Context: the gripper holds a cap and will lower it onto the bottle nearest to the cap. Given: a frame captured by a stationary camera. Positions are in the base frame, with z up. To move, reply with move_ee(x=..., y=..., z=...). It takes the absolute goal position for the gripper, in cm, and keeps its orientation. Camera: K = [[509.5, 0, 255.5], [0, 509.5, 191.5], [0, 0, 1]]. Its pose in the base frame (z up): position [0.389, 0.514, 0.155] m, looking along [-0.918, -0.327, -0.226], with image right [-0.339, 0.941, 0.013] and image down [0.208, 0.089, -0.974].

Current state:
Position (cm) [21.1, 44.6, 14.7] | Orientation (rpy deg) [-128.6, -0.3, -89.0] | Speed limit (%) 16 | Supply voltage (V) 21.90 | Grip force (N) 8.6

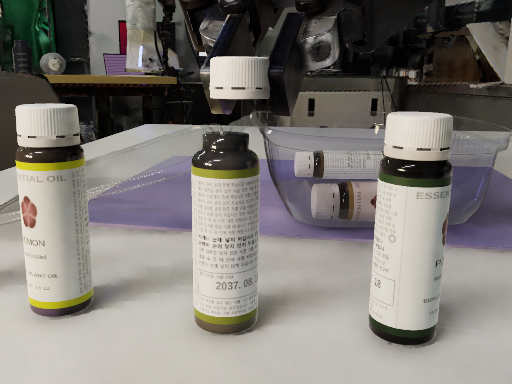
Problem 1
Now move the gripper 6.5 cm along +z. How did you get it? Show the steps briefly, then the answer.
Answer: Now at [21.1, 44.6, 14.7]
Move by [0.0, 0.0, 6.5]
x: 21.1 + 0.0 = 21.1
y: 44.6 + 0.0 = 44.6
z: 14.7 + 6.5 = 21.2
Answer: move_ee(x=21.1, y=44.6, z=21.2)
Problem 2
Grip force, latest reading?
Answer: 8.6 N
